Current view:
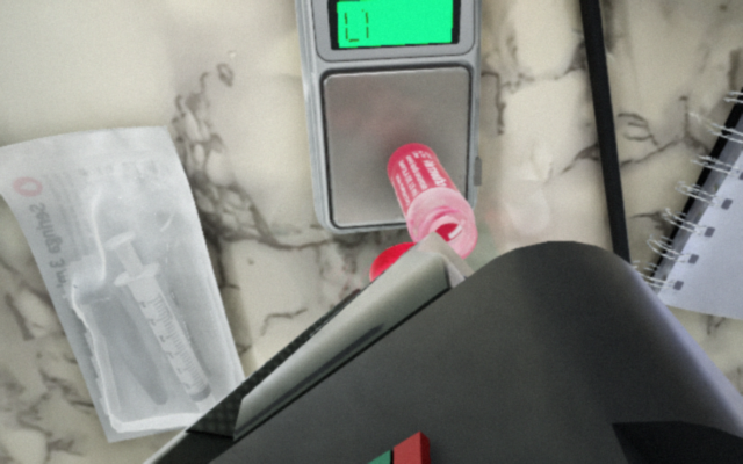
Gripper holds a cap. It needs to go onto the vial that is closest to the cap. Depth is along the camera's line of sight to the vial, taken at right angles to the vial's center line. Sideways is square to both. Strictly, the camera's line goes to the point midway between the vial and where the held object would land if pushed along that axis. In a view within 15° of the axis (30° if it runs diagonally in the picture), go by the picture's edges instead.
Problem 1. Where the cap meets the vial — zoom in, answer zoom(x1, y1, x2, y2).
zoom(190, 70, 520, 400)
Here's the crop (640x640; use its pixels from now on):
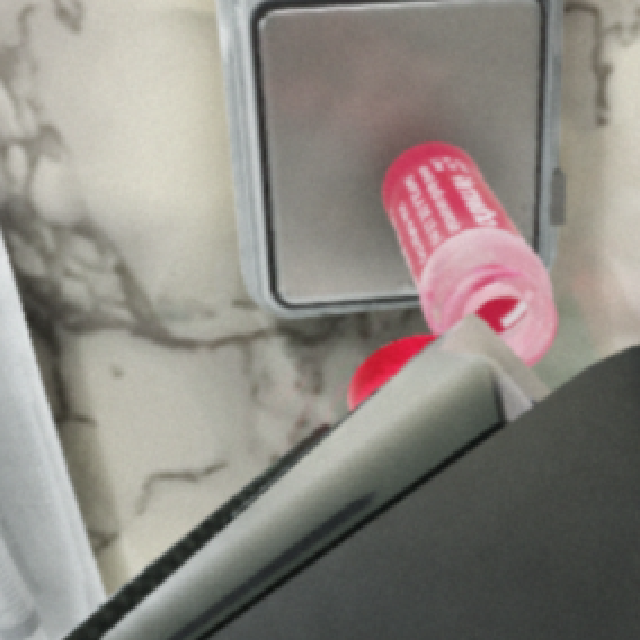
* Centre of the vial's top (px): [503, 329]
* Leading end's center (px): [417, 387]
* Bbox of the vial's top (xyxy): [447, 277, 558, 379]
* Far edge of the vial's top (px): [521, 375]
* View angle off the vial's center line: 29°
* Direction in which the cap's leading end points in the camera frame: [-0.15, -0.62, 0.77]
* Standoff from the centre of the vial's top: 25.2 mm
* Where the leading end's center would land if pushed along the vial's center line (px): [388, 296]
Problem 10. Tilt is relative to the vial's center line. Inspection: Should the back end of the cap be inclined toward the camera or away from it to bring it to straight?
The back end should be inclined 13° toward the camera.
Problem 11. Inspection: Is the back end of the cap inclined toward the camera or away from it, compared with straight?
The back end is inclined 13° away from the camera.
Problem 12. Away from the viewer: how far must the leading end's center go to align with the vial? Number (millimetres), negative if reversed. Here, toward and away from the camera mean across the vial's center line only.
11.3
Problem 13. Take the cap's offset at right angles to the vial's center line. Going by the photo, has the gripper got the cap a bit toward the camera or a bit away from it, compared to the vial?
A bit toward the camera, 11.3 mm.
